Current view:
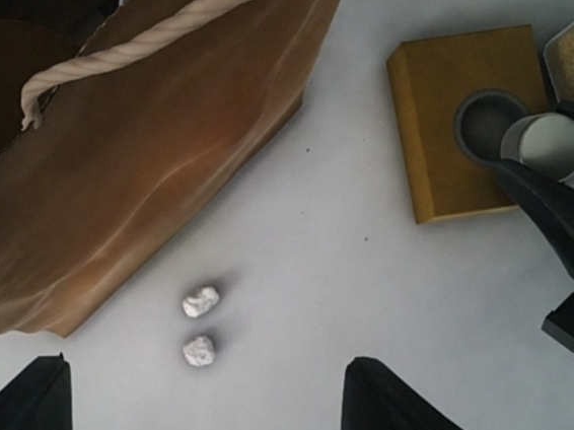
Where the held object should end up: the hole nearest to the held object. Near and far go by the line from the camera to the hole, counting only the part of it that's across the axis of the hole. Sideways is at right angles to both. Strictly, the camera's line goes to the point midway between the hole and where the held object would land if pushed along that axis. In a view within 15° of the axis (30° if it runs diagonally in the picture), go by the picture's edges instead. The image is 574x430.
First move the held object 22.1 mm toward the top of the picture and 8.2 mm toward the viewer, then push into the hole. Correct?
No. Swing the held object's back end 12° toward the top of the picture, pivoting on its leading end. Then make that move, and slide it straight in.
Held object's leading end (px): (532, 151)
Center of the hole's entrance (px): (494, 128)
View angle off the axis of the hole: 31°
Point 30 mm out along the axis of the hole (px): (521, 111)
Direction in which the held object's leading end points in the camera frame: [-0.11, -0.08, 0.99]
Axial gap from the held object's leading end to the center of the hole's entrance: 6.9 mm
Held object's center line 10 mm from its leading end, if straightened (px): (542, 146)
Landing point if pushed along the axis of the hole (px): (526, 154)
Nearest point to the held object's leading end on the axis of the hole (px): (500, 124)
